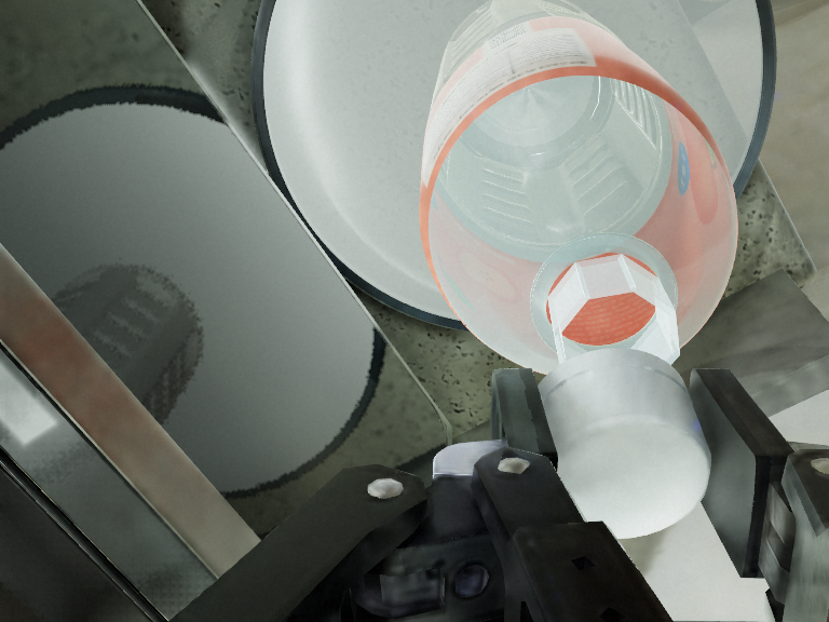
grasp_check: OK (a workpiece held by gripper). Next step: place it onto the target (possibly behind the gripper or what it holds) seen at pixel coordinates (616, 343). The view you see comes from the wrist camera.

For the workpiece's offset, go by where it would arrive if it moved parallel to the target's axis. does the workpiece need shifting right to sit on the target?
yes
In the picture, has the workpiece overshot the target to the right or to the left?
It has overshot to the left.
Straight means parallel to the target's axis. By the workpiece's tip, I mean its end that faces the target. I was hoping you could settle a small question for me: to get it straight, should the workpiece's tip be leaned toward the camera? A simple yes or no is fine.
No
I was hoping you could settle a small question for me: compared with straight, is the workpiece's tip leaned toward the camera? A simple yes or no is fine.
Yes
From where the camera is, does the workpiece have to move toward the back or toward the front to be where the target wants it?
front
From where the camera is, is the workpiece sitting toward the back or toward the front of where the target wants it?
back
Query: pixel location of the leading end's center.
[607, 410]
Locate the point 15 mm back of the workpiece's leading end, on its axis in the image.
[621, 464]
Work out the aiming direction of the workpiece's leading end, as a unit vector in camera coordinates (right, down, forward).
[0.01, -0.56, 0.83]
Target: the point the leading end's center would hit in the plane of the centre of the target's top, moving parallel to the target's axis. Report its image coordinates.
[600, 384]
